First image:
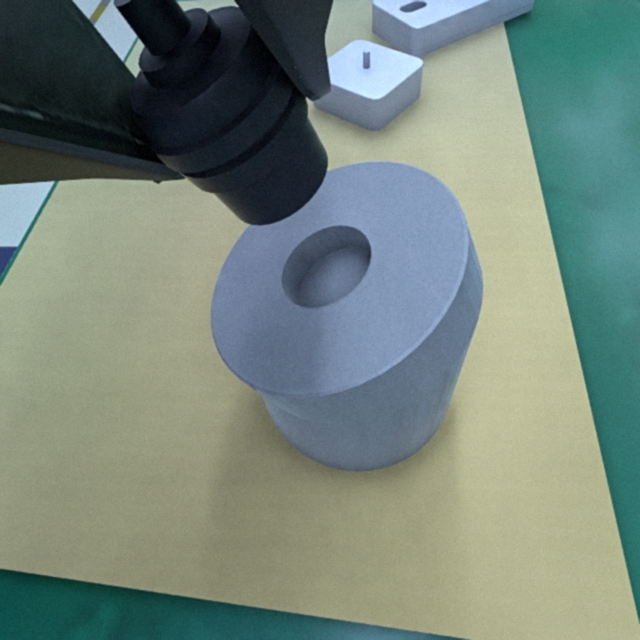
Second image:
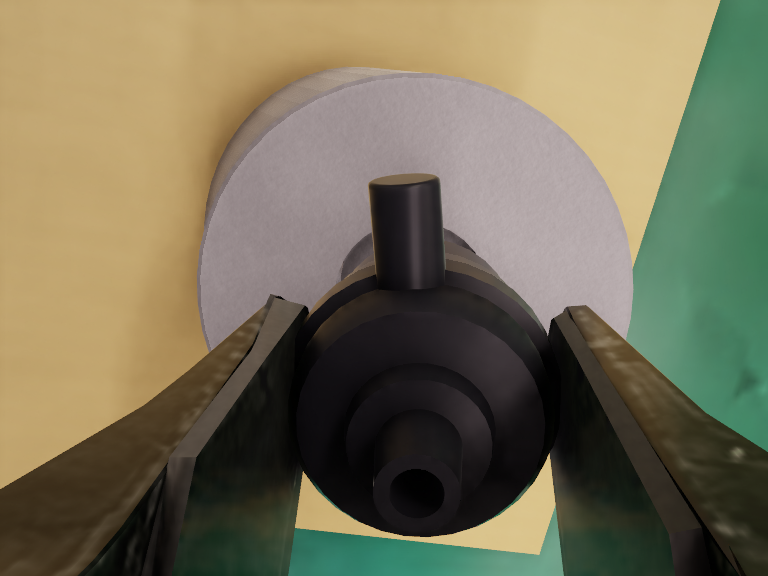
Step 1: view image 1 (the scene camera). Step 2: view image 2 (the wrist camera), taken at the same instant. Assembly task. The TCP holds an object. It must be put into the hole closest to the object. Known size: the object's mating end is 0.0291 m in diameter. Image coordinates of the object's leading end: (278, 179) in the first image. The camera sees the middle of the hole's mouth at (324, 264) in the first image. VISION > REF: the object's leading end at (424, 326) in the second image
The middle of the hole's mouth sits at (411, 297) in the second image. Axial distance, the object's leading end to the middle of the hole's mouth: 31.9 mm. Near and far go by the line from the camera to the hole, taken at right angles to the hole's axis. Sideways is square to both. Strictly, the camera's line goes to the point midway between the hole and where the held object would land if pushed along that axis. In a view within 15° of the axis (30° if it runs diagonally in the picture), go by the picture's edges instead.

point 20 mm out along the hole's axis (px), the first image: (293, 223)
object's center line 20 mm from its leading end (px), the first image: (233, 120)
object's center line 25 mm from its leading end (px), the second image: (421, 391)
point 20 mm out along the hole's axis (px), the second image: (409, 326)
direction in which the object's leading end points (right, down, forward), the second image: [0.06, -0.30, 0.95]
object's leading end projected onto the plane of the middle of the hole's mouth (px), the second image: (425, 279)
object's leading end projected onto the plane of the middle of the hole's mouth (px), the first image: (330, 252)
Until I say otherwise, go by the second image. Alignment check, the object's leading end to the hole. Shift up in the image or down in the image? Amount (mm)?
3.6 mm down
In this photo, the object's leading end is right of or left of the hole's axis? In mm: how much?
2.6 mm right
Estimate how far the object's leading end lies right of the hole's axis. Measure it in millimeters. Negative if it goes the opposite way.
+2.6
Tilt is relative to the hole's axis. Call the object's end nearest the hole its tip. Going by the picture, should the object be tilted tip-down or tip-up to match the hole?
tip-down
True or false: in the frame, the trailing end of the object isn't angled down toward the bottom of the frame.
False
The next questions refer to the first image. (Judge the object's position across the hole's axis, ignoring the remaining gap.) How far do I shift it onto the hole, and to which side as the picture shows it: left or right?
3.6 mm to the left
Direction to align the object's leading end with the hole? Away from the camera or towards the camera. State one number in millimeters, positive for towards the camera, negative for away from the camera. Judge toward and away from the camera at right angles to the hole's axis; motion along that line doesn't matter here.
+2.7
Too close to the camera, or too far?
Too far.
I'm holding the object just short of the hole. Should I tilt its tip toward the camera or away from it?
Toward the camera.
